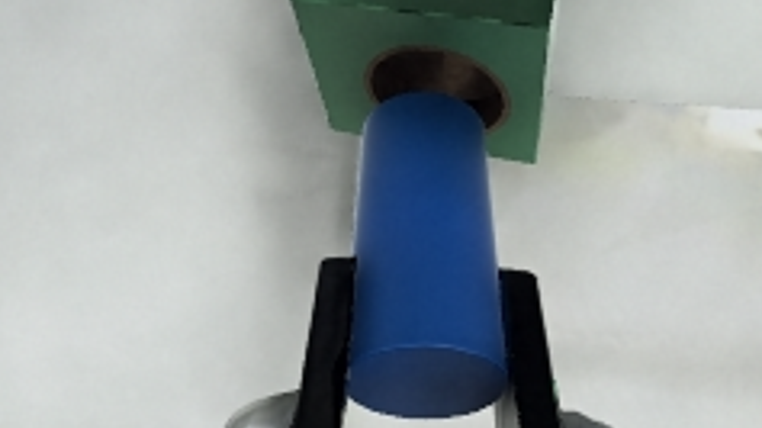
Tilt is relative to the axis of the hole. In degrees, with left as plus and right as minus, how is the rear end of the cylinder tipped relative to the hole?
-12°
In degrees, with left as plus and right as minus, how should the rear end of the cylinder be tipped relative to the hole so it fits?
+12°
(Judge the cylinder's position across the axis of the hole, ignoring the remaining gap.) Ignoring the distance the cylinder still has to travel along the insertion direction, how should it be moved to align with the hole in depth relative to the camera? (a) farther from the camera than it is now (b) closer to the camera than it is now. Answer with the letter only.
b
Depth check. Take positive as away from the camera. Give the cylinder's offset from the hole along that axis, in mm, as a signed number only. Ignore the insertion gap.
+3.7
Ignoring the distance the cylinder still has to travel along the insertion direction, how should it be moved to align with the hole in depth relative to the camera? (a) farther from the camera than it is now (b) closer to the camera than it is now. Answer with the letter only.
b
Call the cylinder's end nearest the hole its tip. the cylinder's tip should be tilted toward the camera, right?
yes
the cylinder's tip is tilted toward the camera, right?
no
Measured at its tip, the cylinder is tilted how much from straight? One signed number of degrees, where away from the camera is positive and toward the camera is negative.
+12°
